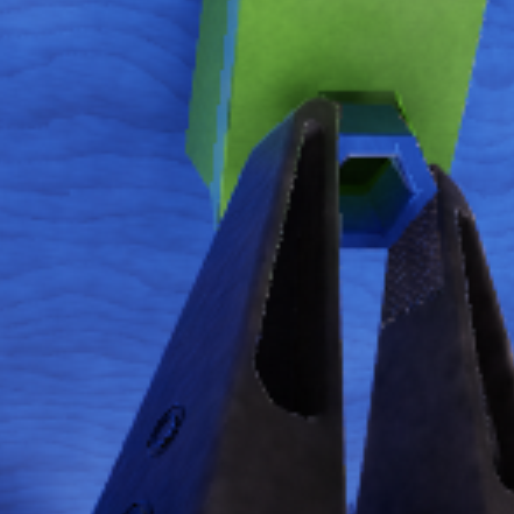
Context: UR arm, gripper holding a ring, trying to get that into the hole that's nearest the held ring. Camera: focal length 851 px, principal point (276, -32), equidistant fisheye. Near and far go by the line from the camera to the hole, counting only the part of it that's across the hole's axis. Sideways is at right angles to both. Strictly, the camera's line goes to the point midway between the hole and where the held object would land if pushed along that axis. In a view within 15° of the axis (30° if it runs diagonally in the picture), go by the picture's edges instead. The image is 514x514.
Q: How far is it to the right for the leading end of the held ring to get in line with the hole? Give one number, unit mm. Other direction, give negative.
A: 1
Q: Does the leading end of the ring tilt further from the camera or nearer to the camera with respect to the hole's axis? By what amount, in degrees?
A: 3° further
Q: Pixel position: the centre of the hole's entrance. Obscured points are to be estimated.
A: (350, 151)
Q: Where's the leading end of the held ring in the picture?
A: (349, 159)
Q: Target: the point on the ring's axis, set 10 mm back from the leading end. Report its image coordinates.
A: (364, 188)
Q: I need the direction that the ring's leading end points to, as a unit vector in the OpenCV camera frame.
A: [-0.15, -0.24, 0.96]
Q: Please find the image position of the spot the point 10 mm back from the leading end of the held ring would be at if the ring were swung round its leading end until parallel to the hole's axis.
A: (363, 192)
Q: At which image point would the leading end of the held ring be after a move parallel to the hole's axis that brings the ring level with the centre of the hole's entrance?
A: (346, 153)
